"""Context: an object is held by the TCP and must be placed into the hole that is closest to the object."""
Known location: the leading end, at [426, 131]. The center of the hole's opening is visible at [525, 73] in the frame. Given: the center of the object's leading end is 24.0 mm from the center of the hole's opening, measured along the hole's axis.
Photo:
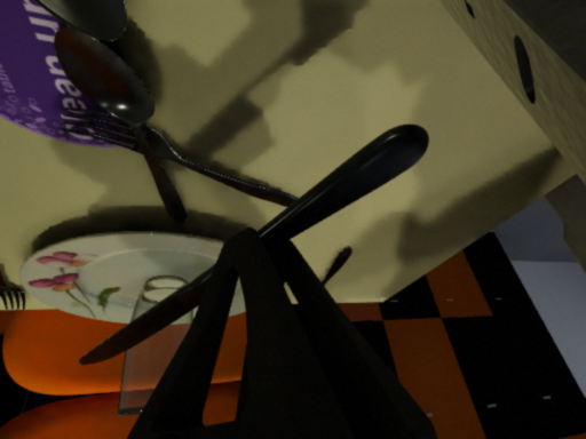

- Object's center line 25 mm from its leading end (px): [356, 180]
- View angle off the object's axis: 88 degrees
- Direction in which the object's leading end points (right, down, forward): [0.74, -0.52, -0.43]
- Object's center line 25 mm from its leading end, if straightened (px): [354, 174]
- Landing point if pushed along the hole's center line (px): [519, 76]
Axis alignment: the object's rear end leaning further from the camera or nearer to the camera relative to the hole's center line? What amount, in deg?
5 degrees nearer
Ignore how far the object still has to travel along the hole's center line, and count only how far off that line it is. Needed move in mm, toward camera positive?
6.7 mm
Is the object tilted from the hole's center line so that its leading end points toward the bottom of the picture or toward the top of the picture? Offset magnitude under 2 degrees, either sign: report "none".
Up
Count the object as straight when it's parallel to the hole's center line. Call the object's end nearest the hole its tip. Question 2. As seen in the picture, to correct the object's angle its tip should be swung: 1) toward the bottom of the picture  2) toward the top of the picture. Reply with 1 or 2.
1
